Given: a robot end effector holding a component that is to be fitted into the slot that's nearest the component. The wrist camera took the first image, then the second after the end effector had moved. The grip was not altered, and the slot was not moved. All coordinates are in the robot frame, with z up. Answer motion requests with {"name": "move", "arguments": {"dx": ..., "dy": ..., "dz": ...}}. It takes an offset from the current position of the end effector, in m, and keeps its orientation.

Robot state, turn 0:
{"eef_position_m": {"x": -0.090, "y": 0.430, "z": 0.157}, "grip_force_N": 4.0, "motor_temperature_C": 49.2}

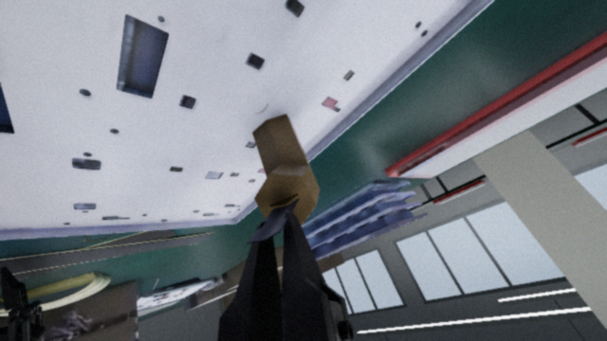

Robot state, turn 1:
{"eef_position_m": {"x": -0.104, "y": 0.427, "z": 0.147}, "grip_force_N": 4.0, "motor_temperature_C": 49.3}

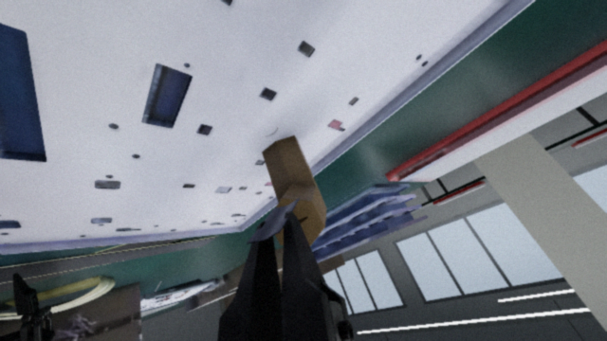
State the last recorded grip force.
4.0 N
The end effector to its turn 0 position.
{"name": "move", "arguments": {"dx": 0.014, "dy": 0.003, "dz": 0.010}}
